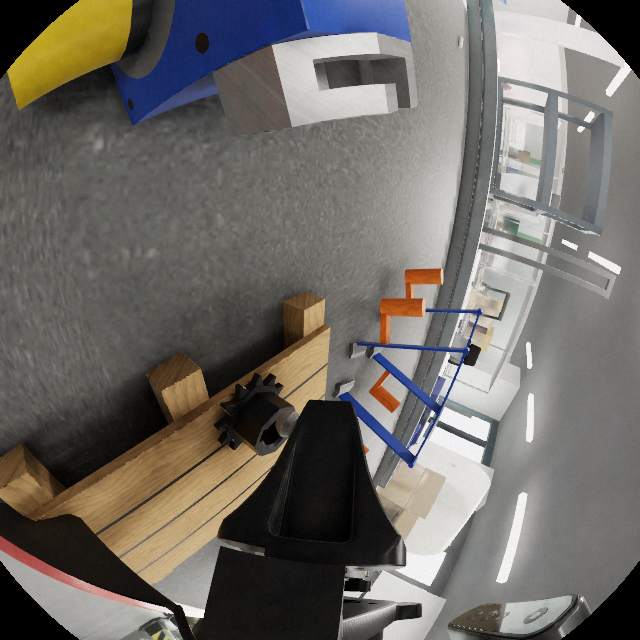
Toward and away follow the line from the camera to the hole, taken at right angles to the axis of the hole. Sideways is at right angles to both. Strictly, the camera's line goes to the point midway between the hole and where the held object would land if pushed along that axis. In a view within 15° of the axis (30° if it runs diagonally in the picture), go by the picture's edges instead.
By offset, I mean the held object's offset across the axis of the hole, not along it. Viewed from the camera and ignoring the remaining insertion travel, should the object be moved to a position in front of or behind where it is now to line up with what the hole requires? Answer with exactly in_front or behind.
behind
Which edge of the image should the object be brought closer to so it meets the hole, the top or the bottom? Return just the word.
bottom
